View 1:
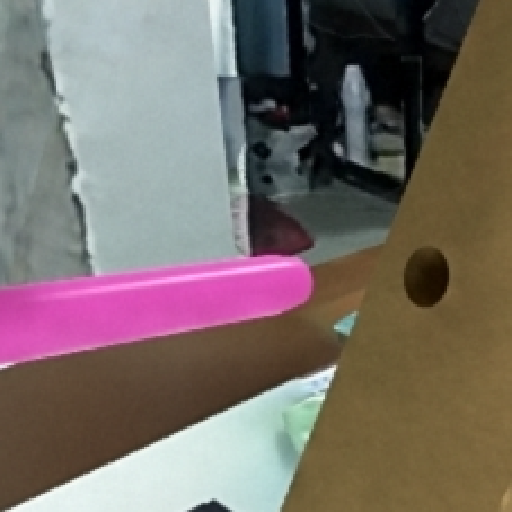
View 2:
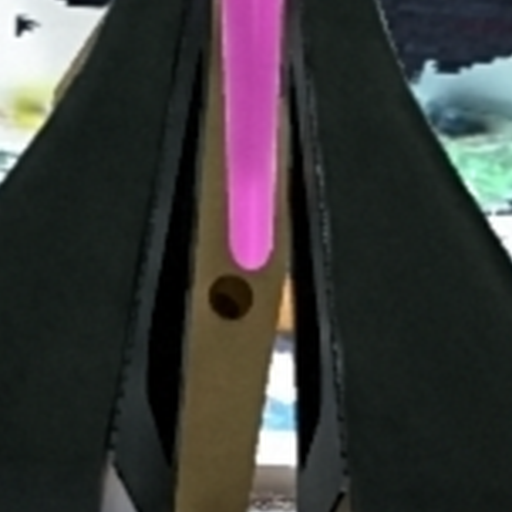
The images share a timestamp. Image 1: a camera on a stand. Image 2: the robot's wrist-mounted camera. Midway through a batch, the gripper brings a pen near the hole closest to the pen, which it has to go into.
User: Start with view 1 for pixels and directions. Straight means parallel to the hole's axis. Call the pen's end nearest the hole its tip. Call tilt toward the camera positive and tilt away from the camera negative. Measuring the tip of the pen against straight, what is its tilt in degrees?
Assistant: -8°
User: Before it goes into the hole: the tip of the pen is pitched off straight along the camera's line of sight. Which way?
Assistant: Away from the lens
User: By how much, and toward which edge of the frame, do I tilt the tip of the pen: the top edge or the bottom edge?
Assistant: 10° toward the bottom edge
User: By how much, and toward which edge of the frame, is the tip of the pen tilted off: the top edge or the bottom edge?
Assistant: 10° toward the top edge
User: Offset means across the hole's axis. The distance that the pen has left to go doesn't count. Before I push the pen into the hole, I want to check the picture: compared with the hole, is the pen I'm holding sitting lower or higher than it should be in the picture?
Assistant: lower
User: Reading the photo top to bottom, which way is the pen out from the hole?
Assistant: Toward the bottom
